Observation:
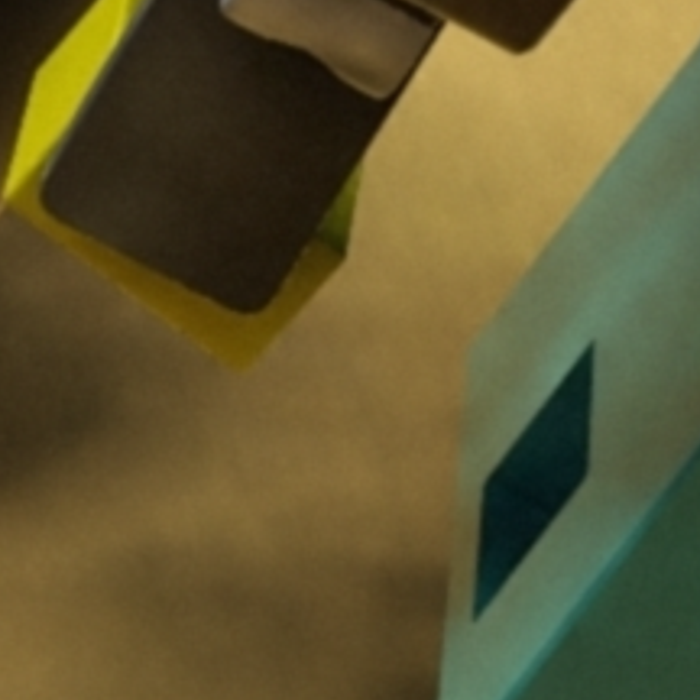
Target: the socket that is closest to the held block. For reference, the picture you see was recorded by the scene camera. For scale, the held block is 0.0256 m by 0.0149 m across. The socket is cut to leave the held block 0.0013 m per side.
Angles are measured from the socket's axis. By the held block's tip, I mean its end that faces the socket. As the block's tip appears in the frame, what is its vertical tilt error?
Tip tilted down
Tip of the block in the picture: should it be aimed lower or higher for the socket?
higher
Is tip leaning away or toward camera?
away
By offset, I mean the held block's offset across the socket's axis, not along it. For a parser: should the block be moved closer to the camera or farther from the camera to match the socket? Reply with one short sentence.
It should be moved closer to the camera.
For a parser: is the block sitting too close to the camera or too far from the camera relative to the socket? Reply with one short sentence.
It is too far from the camera.
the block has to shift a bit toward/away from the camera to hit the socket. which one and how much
toward, 5 mm
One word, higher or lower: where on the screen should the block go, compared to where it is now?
lower
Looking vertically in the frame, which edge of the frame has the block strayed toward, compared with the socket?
The top edge
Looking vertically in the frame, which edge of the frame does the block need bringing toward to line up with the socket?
The bottom edge
